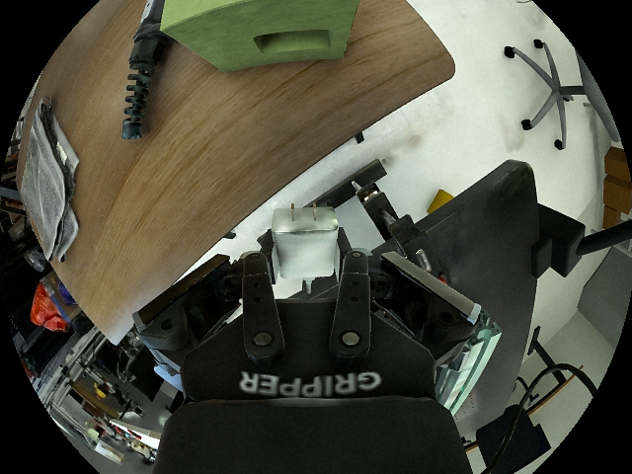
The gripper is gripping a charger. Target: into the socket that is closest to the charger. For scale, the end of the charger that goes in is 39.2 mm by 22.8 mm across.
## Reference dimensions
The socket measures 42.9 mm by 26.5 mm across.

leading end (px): (303, 206)
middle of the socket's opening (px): (294, 41)
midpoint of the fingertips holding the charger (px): (305, 240)
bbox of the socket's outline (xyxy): [251, 28, 333, 54]
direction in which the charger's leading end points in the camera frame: [0.00, -0.70, -0.72]
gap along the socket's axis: 0.0988 m
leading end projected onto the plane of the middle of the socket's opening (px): (293, 38)

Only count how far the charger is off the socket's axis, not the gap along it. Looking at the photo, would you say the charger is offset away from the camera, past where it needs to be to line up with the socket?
No

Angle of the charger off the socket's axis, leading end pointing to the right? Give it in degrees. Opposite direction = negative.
1

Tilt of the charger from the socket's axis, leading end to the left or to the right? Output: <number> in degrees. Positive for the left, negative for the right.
-1

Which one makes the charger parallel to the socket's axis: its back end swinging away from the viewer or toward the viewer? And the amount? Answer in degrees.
toward, 23 degrees

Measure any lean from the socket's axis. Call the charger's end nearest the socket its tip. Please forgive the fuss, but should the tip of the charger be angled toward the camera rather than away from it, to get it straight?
No
